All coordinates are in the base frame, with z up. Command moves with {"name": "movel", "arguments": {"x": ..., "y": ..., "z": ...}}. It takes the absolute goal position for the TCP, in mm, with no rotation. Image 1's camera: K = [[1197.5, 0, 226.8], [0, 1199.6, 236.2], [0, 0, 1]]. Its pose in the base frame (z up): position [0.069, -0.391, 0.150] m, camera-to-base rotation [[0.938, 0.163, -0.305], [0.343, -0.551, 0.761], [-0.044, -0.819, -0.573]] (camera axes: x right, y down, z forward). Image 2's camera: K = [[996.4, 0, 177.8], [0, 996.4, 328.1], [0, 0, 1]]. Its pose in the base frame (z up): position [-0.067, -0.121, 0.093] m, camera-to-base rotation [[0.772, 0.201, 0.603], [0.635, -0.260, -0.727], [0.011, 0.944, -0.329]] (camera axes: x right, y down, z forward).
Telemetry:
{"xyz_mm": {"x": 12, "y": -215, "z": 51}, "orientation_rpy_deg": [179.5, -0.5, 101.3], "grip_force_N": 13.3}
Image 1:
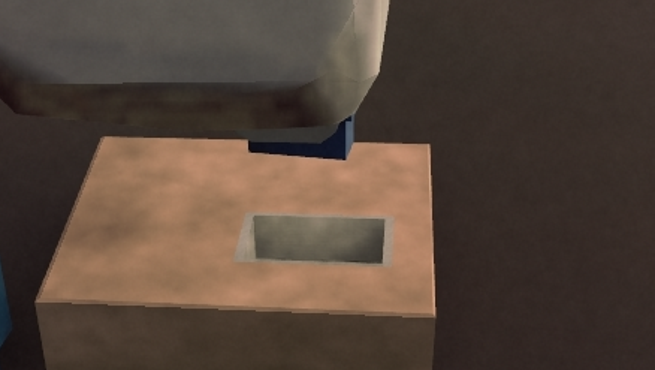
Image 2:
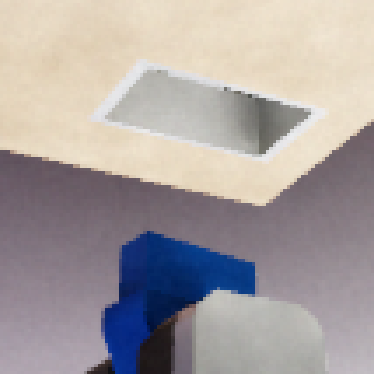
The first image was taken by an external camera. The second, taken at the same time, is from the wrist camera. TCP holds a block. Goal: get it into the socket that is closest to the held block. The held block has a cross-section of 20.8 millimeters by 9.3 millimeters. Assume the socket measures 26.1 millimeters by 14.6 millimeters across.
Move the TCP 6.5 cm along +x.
{"name": "movel", "arguments": {"x": 77, "y": -215, "z": 51}}
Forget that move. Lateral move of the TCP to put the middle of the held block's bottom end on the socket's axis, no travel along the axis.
{"name": "movel", "arguments": {"x": 14, "y": -213, "z": 51}}
